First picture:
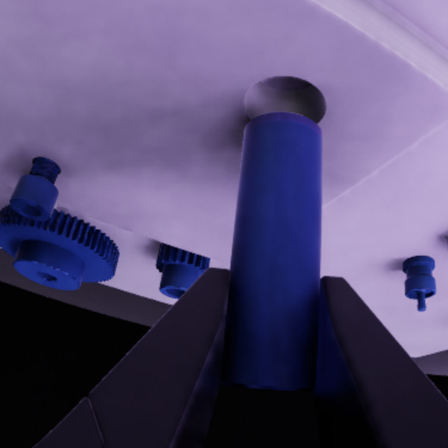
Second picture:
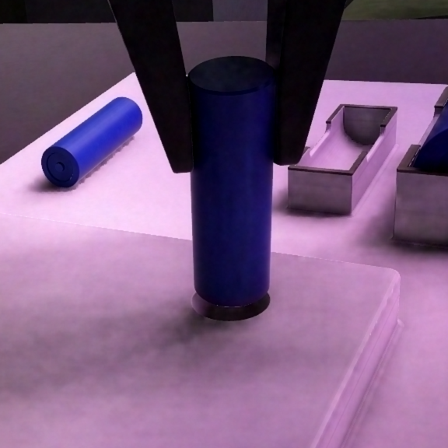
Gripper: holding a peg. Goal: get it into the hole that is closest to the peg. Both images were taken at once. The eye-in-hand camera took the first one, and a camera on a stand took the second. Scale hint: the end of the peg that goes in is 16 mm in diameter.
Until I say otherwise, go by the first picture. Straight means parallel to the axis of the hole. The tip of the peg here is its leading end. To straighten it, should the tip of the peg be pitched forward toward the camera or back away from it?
The tip should be pitched back away from the camera.
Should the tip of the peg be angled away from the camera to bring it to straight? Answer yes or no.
yes
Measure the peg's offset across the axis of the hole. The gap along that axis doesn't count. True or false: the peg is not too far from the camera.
False
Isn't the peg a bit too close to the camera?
No
